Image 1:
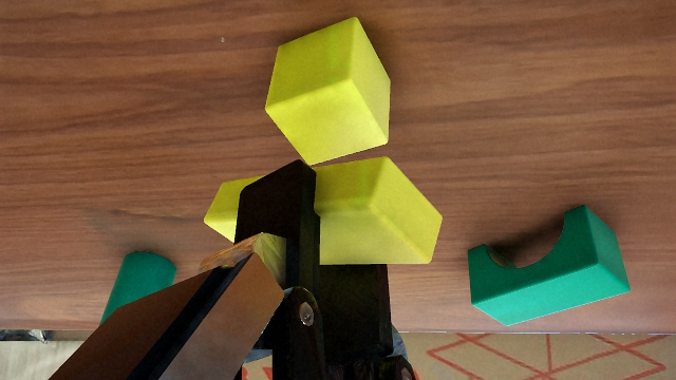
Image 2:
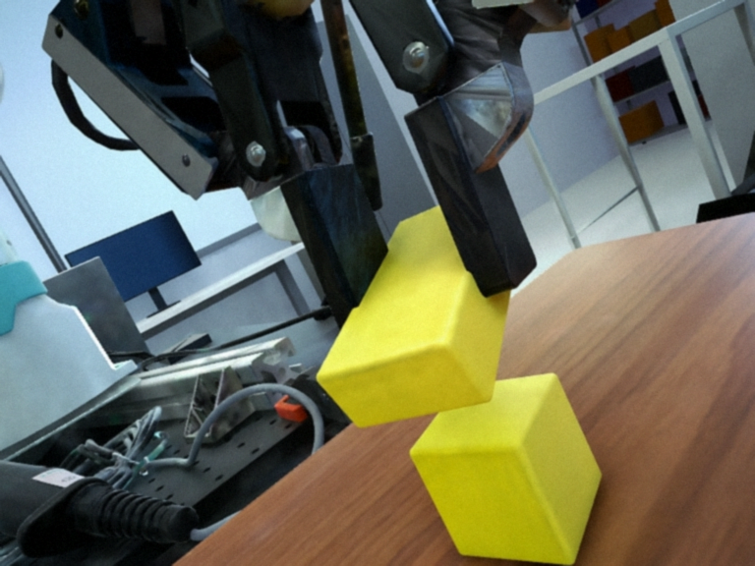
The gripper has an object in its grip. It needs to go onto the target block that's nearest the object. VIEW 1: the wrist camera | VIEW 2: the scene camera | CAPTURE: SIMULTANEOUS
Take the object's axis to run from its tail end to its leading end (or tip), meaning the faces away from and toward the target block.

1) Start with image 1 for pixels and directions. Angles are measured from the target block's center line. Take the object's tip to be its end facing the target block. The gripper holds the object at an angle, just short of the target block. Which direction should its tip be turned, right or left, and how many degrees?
Left, 11 degrees

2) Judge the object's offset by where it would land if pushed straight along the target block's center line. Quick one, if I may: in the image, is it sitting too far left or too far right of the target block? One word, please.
right

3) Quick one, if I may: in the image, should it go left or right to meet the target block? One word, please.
left

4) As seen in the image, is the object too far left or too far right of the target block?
Too far right

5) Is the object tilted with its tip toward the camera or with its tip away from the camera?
It's tilted 10° with its tip toward the camera.

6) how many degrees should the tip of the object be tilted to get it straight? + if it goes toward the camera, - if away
-10°

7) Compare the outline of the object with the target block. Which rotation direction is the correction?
Clockwise

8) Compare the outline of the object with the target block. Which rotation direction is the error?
Counterclockwise

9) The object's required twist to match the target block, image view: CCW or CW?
CW

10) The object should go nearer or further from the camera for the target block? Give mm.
Nearer, 3 mm.
